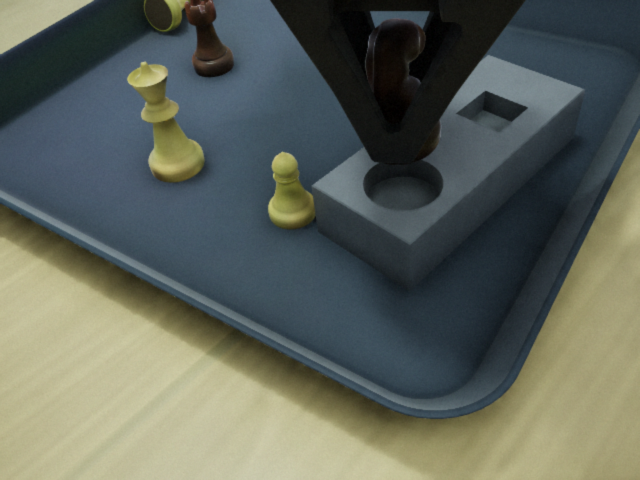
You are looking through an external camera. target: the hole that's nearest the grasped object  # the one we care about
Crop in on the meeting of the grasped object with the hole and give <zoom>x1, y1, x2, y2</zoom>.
<zoom>260, 0, 580, 320</zoom>
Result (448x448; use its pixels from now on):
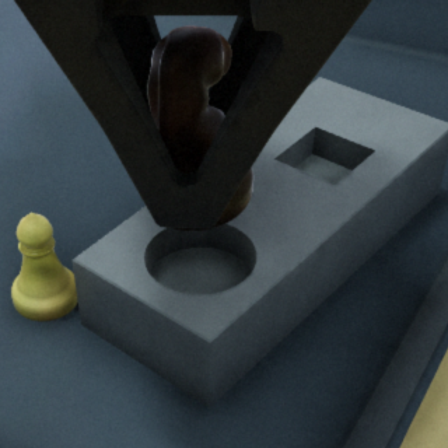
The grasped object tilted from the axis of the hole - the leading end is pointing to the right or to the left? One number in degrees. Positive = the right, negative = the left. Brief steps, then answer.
Leading end at (199, 195)
30 mm back along its center line: (185, 102)
If it were straight, that would be at (199, 95)
The difference has a component of 14.5 px to the left
At about 4.19 px/mm, that's 14.5 / 4.19 = 3.5 mm
Its top leans asin(3.5 / 30) = 7° that way, so its leading end points to the right
So: 7
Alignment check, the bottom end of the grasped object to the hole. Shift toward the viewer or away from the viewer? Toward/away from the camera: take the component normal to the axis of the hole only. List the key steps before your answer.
Leading end at (199, 195), hole at (200, 255)
Gap along the axis ≈ 18.8 mm
Pushed straight in, it lands at (199, 248)
Its miss has a component of 6.8 px away from the viewer
Scale that way ≈ 2.36 px/mm
Offset = 6.8 / 2.36 = 2.9 mm
So: toward
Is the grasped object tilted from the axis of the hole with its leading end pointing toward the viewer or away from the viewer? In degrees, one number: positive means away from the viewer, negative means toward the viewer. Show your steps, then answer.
If it were straight, the grasped object would be seen about 52° from end-on
It's seen about 48° from end-on
Its top leans 52 - 48 = 4° toward the viewer, so its leading end points away from the viewer
So: 4
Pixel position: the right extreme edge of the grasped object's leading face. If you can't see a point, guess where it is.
(253, 189)
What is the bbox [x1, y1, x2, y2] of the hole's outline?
[144, 220, 256, 294]
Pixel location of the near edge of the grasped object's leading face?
(200, 232)
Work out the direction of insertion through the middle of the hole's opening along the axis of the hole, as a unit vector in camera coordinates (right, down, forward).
[0.10, 0.68, 0.72]
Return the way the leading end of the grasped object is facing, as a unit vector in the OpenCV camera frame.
[0.22, 0.62, 0.75]
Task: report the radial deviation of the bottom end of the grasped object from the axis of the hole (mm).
2.9
